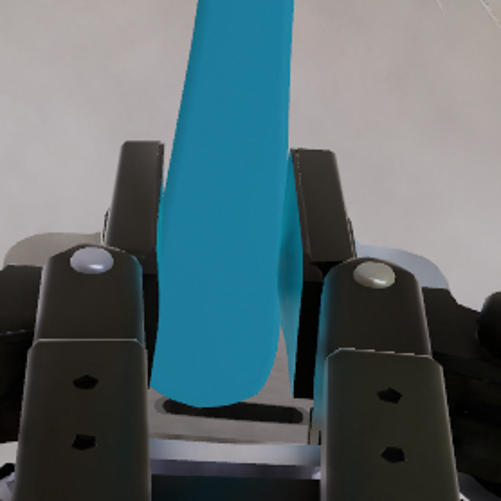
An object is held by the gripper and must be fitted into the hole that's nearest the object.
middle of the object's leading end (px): (201, 400)
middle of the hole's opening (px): (233, 410)
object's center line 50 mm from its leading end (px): (228, 145)
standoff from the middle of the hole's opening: 6.7 mm
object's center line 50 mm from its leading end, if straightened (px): (228, 119)
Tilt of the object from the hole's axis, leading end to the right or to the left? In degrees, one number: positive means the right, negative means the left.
-1
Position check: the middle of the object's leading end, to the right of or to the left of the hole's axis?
left
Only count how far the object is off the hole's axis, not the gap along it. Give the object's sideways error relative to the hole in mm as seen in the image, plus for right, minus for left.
-6.0 mm
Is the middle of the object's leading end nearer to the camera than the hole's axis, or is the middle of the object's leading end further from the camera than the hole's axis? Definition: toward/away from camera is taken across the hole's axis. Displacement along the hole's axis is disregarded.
nearer
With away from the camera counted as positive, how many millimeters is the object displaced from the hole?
-11.8 mm
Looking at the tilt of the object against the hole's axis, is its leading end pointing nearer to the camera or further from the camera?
further
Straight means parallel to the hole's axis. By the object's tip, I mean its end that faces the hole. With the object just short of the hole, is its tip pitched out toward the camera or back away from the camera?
Back away from the camera
